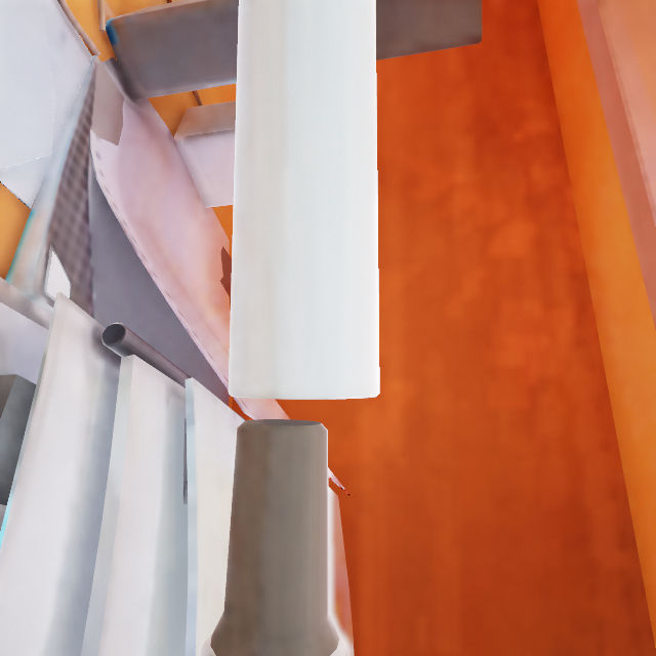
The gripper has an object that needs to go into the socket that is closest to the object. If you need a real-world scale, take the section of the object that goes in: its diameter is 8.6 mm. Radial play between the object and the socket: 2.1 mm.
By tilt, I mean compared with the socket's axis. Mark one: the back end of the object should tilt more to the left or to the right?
right
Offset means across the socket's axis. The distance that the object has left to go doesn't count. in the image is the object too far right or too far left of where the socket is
too far left
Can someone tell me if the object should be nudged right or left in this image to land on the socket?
It should be nudged right.
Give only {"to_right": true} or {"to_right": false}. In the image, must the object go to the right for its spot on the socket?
{"to_right": true}
